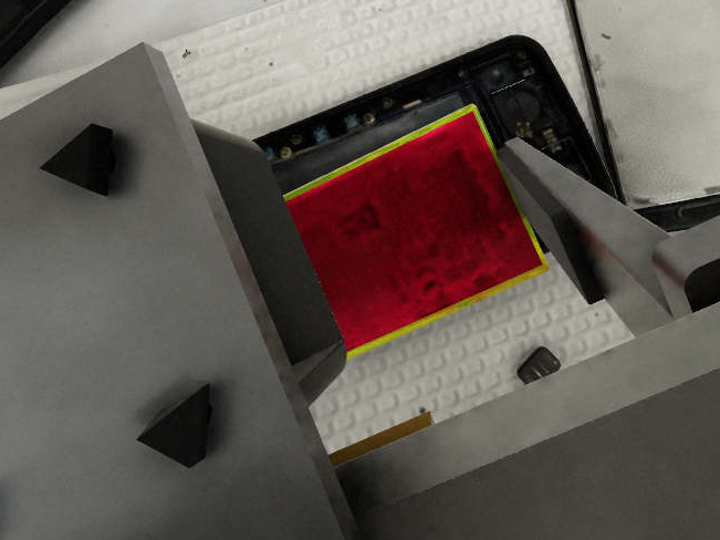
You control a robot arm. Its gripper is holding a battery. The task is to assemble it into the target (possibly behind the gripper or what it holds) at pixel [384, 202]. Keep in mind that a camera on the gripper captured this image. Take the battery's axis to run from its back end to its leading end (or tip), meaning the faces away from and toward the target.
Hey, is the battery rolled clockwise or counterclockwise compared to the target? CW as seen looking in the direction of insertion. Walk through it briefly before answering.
Across its leading end, its midline runs from x=259, y=304 to x=511, y=186
Matched to the target, that would run from x=255, y=297 to x=514, y=193
So it's rolled about 3° counterclockwise
=> counterclockwise
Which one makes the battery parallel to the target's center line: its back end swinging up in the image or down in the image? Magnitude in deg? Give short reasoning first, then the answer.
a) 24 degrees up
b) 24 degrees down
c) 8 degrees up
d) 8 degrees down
Leading end at x=381, y=247
10 mm back along its center line: x=380, y=262
If it were straight, that would be at x=381, y=245
The difference has a component of 16.2 px down in the image
At about 4.01 px/mm, that's 16.2 / 4.01 = 4.0 mm
Its back end leans asin(4.0 / 10) = 24° that way, so its leading end points up in the image
=> a
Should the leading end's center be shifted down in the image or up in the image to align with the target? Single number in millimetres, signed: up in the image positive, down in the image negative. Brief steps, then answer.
Leading end at x=381, y=247, target at x=384, y=202
Gap along the axis ≈ 21.1 mm
Pushed straight in, it lands at x=381, y=248
Its miss has a component of 46.7 px down in the image
Scale that way ≈ 3.2 px/mm
Offset = 46.7 / 3.2 = 14.6 mm
=> 14.6
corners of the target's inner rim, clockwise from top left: x=136, y=190, x=534, y=27, x=626, y=213, x=214, y=401
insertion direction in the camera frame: [-0.04, 0.15, 0.99]
